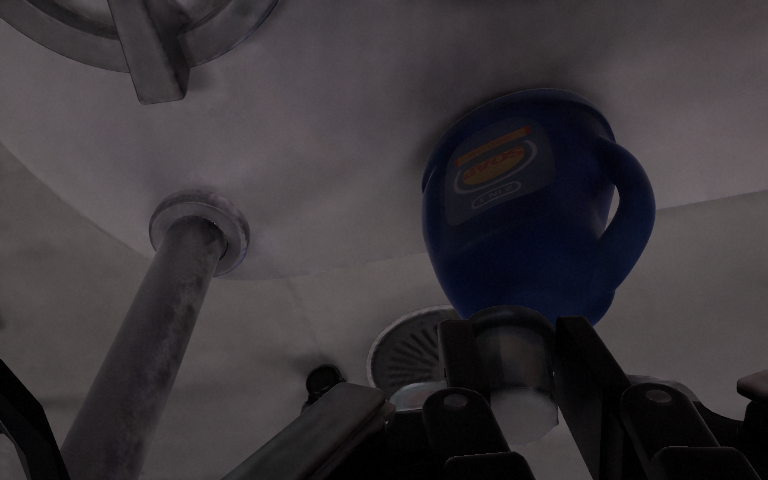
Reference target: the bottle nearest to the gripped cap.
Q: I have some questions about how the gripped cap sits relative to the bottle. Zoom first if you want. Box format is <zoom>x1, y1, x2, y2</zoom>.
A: <zoom>310, 160, 630, 480</zoom>
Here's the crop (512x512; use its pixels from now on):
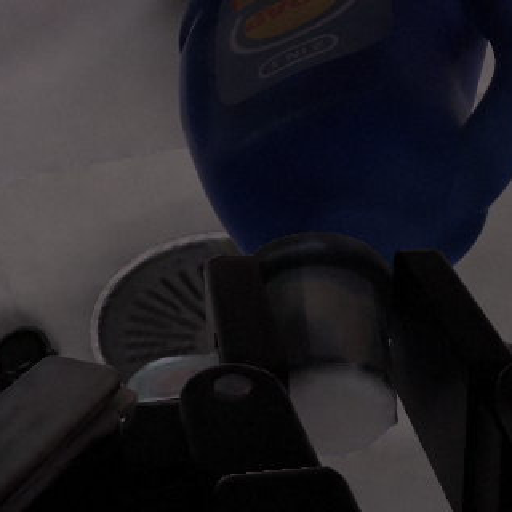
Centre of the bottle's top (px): (362, 255)
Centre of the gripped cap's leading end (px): (311, 295)
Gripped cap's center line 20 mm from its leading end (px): (325, 391)
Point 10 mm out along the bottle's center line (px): (369, 295)
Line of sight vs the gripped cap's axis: 42 degrees
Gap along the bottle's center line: 0.023 m
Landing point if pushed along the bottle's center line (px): (300, 201)
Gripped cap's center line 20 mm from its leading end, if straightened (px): (322, 395)

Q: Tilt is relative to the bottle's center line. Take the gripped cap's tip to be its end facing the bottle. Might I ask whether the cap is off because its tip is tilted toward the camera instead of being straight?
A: No

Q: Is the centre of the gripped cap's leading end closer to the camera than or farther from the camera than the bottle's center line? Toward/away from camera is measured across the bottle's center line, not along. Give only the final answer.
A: Closer

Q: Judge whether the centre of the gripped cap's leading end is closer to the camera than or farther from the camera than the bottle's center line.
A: Closer

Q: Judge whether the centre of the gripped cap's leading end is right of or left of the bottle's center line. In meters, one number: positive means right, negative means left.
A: -0.009
